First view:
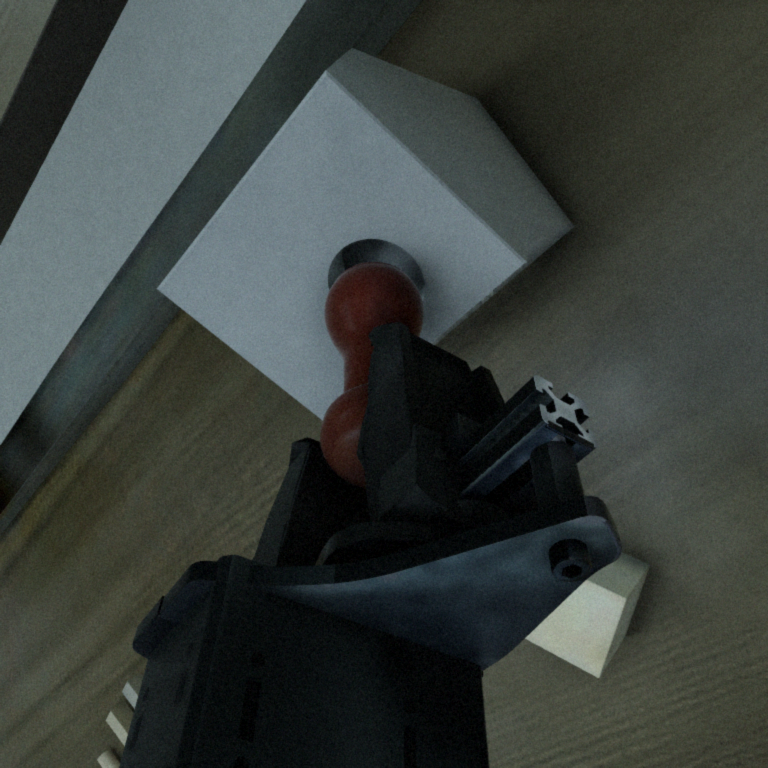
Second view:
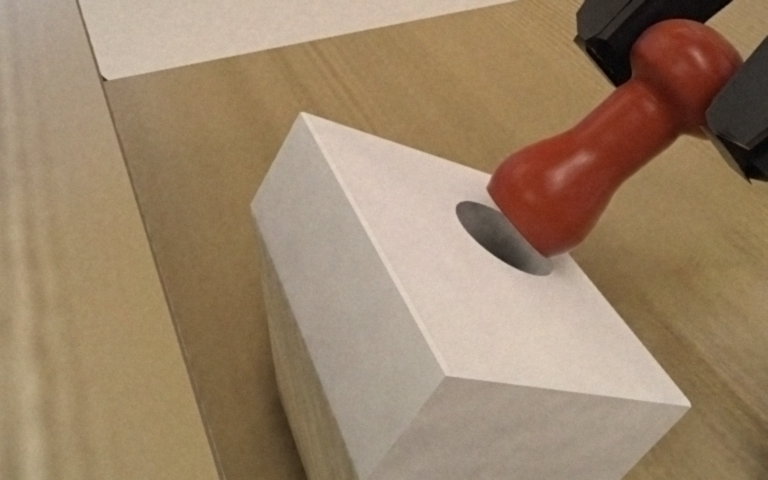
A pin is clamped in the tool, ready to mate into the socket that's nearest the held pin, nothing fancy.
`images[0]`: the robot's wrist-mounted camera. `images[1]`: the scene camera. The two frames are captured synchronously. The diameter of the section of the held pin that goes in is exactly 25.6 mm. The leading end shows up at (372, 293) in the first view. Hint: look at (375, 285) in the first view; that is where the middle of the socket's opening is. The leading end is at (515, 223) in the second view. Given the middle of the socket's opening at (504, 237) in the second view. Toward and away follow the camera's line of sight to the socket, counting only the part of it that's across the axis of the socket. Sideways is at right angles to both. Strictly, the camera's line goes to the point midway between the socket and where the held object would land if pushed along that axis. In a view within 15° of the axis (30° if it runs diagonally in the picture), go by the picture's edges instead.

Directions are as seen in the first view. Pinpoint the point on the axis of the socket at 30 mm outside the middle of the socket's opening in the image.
(351, 342)
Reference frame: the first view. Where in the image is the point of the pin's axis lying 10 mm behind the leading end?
(374, 319)
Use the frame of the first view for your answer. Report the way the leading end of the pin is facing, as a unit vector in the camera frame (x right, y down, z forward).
[-0.06, -0.75, 0.66]
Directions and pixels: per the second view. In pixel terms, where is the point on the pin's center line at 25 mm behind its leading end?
(603, 150)
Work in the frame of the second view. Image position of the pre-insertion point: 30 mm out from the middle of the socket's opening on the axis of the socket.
(582, 130)
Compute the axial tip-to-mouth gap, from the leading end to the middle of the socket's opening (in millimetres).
4
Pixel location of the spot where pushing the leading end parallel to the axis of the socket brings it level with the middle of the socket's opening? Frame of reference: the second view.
(505, 237)
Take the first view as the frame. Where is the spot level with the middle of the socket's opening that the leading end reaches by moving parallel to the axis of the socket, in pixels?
(375, 285)
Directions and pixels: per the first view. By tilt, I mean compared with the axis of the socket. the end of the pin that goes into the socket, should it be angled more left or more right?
right
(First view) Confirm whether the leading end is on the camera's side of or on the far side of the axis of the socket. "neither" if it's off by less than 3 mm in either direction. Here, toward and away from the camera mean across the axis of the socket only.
neither
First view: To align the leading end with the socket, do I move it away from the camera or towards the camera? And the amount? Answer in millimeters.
0 mm
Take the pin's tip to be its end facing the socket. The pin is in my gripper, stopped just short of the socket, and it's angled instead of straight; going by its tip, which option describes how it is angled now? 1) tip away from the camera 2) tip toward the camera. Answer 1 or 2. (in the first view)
2
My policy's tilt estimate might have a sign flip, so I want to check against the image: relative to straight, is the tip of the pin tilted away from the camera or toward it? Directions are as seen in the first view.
The tip is tilted toward the camera.
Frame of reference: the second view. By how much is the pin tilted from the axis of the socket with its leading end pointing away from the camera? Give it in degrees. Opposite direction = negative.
-14
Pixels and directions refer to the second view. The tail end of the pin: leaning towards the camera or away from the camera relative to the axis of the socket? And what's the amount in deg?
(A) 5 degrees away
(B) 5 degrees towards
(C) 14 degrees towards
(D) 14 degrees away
D
